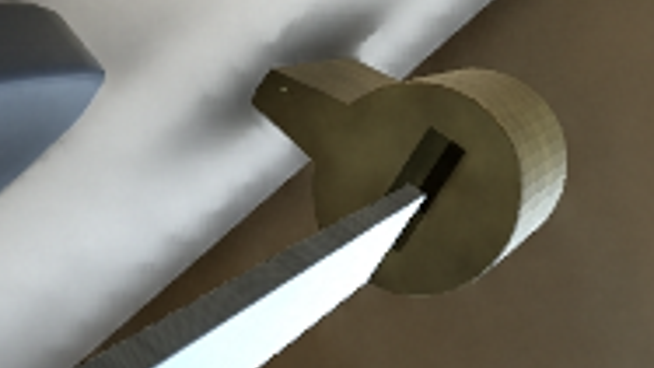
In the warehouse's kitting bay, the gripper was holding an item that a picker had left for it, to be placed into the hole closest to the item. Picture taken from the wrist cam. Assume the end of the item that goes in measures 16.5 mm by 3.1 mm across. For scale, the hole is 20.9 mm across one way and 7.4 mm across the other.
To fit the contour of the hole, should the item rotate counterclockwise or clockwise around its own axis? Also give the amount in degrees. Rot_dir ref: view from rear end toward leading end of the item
counterclockwise, 2°

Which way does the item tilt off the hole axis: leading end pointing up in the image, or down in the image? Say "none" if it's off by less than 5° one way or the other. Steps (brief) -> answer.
Leading end at (387, 233)
50 mm back along its center line: (292, 297)
If it were straight, that would be at (289, 288)
The difference has a component of 8.2 px down in the image
At about 8.85 px/mm, that's 8.2 / 8.85 = 0.9 mm
Its rear end leans asin(0.9 / 50) = 1° that way, so its leading end points up in the image
Answer: none

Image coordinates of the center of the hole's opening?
(414, 189)

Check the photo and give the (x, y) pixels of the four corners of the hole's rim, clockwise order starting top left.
(429, 125), (466, 150), (399, 253), (363, 228)

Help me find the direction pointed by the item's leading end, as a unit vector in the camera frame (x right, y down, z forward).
[0.33, -0.12, 0.94]

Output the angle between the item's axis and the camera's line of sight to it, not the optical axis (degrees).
15°

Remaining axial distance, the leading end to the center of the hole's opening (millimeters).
Hard to tell when looking along the axis: probably 44 to 75 mm. A side view would help.

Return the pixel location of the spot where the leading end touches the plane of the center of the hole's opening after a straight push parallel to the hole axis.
(458, 192)
